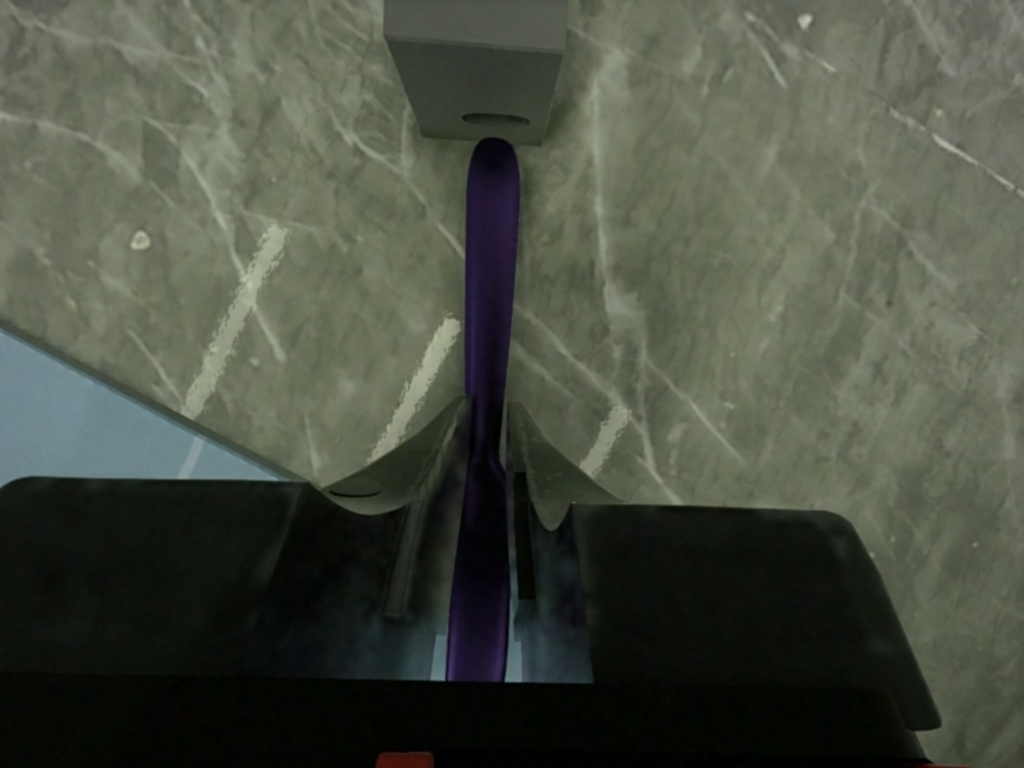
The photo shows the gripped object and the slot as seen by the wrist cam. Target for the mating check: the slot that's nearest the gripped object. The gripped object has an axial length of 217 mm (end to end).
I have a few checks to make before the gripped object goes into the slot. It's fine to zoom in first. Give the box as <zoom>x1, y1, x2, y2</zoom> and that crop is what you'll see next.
<zoom>370, 70, 630, 330</zoom>
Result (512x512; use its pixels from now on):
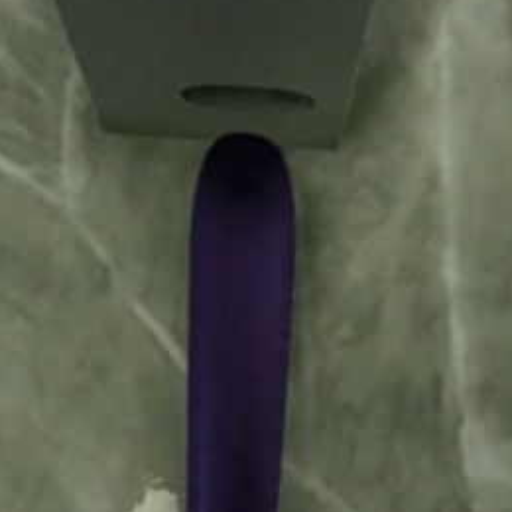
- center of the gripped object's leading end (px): [245, 135]
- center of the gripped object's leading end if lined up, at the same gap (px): [245, 146]
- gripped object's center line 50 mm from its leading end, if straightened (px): [229, 446]
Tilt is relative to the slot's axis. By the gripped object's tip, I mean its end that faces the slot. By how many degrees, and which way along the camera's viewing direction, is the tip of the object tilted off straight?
8° away from the camera
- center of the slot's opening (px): [248, 99]
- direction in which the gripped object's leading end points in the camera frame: [0.04, -1.00, 0.03]
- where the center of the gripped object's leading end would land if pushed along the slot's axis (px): [248, 87]
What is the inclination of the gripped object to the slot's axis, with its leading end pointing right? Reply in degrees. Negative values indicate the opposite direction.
-1
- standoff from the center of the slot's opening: 8 mm
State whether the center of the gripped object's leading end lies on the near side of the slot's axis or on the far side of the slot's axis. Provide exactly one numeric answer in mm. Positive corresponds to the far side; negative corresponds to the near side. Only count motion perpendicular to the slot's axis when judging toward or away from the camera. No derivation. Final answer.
-4
